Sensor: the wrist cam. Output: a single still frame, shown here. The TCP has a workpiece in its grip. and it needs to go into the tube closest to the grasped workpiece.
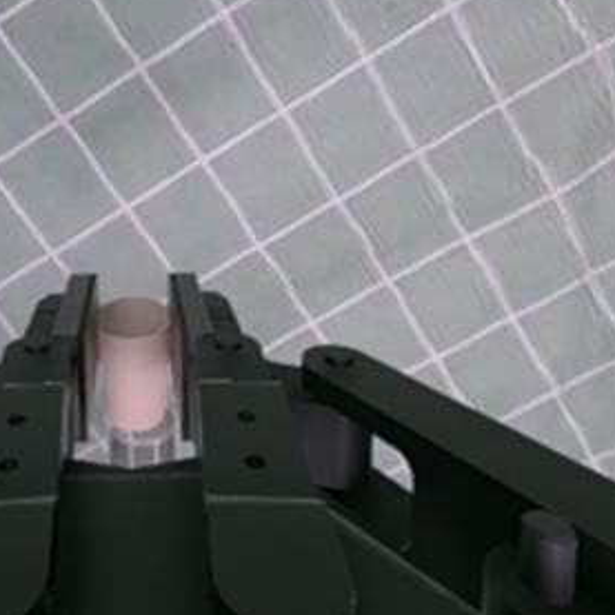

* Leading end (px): (135, 410)
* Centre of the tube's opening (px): (142, 412)
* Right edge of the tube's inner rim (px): (175, 412)
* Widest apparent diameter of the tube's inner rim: 66 px
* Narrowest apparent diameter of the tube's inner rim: 49 px
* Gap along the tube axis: 0.9 mm
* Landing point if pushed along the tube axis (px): (135, 413)
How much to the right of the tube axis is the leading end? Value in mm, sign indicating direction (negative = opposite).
-1.8
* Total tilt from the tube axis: 1 deg
